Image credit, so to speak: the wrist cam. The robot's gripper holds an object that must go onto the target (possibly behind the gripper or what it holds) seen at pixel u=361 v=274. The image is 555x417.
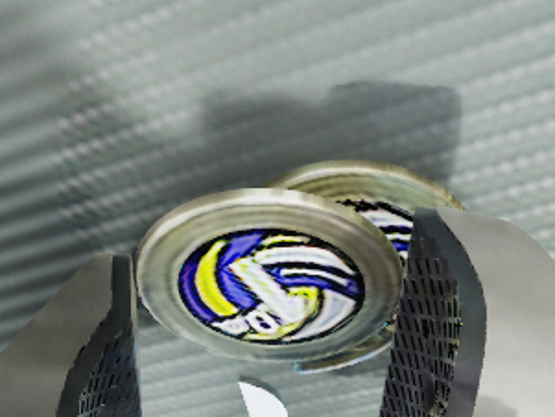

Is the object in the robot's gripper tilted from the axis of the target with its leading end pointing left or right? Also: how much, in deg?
1.1° left
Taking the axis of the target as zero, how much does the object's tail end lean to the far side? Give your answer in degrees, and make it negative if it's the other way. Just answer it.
6.1
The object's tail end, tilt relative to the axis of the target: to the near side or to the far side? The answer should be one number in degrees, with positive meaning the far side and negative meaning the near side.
6.1
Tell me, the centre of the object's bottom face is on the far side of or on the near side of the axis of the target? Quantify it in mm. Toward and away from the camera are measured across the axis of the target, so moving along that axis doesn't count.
1.9 mm to the near side
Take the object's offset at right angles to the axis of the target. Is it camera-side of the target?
Yes.
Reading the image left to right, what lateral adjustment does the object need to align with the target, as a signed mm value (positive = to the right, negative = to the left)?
+12.7 mm
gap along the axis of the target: 5.4 mm
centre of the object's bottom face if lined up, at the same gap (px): (361, 300)
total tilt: 6.2°
